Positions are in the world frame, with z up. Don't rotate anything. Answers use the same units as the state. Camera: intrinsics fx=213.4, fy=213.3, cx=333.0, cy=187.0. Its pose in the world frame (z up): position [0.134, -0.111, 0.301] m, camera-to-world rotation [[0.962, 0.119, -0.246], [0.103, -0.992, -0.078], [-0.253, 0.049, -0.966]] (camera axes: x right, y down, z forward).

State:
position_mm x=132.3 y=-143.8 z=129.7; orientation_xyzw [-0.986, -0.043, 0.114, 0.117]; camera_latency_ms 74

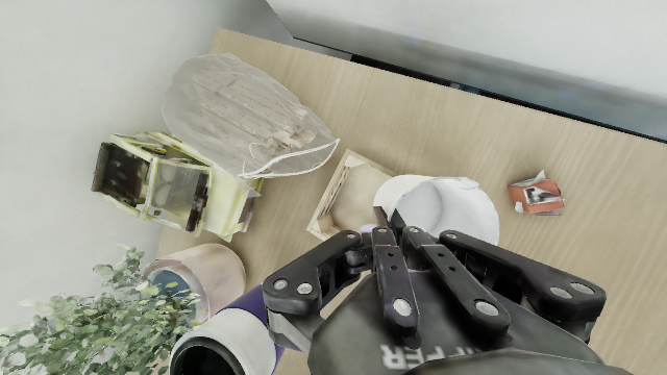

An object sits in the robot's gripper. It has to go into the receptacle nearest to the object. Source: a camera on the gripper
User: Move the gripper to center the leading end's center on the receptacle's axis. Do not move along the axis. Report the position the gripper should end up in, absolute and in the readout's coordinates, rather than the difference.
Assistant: x=116.6 y=-168.9 z=129.7
